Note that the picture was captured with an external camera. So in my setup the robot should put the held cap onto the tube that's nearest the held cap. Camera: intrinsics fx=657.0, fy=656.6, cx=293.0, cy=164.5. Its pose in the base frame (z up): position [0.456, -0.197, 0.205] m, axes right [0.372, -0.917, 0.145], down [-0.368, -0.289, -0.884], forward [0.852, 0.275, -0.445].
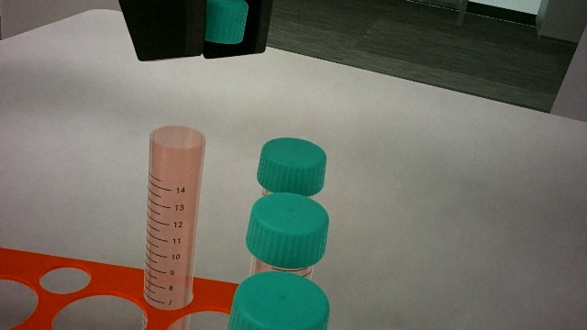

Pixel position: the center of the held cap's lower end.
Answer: (205, 31)
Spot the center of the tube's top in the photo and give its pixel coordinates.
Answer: (178, 136)
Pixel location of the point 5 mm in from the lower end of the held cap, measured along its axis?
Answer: (209, 14)
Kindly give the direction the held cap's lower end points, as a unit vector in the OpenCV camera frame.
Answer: [-0.26, 0.89, 0.38]
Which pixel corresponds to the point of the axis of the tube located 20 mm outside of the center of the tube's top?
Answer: (182, 74)
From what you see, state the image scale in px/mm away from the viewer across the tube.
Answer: 1.4
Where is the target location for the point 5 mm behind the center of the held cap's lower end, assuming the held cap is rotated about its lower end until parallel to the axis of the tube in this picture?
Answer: (207, 14)
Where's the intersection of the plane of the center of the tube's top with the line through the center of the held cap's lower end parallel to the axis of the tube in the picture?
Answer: (196, 137)
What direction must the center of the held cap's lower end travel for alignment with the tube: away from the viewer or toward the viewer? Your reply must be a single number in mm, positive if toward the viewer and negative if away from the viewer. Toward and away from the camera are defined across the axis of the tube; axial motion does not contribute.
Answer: 0.4
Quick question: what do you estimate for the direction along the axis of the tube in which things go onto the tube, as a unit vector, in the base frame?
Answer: [0.00, 0.00, -1.00]
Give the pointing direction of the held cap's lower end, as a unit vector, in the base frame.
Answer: [-0.10, 0.09, -0.99]
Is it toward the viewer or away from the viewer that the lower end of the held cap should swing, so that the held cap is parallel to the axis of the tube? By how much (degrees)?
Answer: Away, 2.6°
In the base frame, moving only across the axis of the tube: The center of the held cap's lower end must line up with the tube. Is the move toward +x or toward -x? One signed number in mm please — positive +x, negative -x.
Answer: -3.0
